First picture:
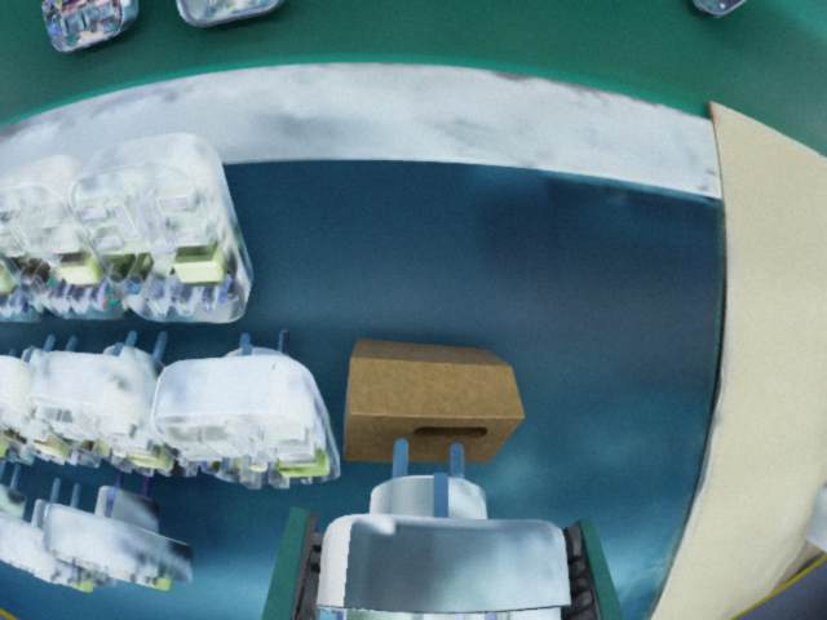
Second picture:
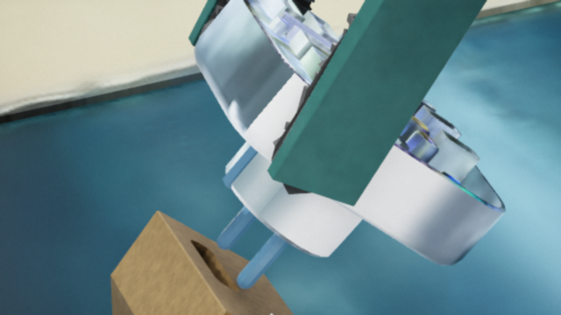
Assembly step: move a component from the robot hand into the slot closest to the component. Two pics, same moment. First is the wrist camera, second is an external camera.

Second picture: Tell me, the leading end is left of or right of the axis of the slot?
Right
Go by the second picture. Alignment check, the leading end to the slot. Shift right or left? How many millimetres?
Left, 3.6 mm
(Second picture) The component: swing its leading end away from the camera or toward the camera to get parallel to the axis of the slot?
Toward
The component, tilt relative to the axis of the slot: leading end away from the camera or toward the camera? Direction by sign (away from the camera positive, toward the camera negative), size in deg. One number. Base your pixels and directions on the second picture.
4
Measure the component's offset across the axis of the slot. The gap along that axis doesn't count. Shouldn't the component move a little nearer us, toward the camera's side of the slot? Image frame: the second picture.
No
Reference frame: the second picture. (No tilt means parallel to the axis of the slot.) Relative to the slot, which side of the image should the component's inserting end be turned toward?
Right
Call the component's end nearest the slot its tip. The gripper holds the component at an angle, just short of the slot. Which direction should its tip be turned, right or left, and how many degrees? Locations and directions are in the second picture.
Right, 4 degrees
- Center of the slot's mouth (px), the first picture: [450, 432]
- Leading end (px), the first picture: [429, 441]
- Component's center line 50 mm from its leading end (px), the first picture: [426, 589]
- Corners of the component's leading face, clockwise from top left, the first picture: [397, 435], [463, 441], [460, 446], [395, 441]
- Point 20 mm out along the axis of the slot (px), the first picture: [458, 485]
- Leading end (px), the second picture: [230, 266]
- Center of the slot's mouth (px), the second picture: [214, 265]
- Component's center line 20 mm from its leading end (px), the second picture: [278, 210]
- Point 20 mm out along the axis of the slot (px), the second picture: [257, 205]
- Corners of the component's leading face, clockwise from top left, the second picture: [212, 240], [224, 247], [248, 293], [236, 286]
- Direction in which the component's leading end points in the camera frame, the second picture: [-0.63, 0.74, 0.22]
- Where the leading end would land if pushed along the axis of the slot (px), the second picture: [221, 278]
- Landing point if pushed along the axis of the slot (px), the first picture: [428, 431]
